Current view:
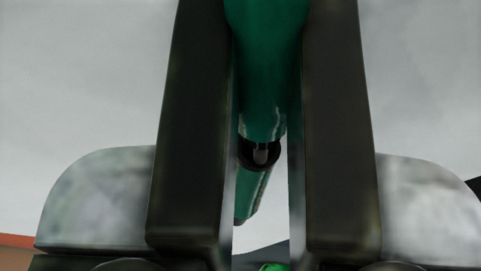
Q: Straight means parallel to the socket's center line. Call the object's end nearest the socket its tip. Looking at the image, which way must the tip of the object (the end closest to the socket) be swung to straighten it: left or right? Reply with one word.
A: left
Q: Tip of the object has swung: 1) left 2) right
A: 2
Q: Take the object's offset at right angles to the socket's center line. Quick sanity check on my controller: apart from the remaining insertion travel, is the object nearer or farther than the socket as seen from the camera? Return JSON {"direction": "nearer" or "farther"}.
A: {"direction": "nearer"}
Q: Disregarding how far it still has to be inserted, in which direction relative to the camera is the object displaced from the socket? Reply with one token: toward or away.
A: toward
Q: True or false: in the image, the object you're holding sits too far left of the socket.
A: False
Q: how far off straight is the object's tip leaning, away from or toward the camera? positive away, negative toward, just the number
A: +7°
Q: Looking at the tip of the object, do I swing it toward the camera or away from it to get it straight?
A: Toward
